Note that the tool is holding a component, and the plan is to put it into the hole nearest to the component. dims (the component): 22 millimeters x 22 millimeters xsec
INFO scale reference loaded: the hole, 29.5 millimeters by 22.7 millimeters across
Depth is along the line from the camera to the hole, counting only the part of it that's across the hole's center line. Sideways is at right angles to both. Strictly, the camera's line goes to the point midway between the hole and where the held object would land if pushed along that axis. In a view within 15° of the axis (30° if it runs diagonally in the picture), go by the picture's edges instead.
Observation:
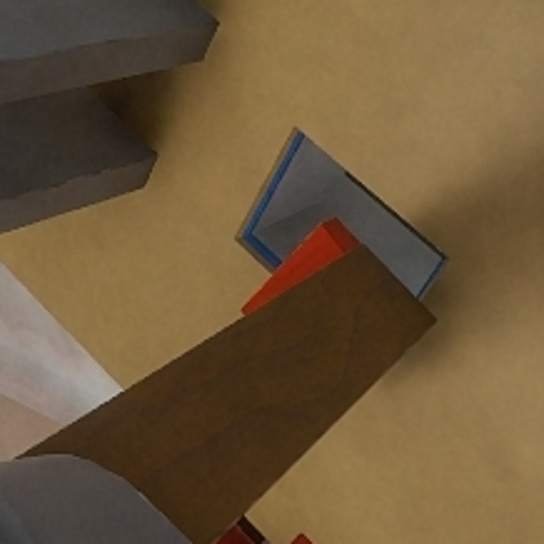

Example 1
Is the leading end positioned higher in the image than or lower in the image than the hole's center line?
lower
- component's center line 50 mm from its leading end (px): (194, 421)
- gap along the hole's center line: 4.3 mm
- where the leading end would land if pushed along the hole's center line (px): (357, 300)
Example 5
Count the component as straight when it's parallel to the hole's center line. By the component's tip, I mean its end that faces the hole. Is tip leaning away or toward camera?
away
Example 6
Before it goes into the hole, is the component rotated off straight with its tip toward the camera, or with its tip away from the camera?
It's rotated with its tip away from the camera.
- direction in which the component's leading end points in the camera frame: [0.39, -0.16, 0.91]
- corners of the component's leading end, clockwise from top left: (338, 212), (439, 316), (346, 405), (252, 303)
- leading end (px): (342, 310)
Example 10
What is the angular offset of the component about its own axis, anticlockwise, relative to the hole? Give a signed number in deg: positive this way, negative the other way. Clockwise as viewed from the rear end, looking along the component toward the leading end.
-8
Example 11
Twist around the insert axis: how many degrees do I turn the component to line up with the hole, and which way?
8°, counterclockwise
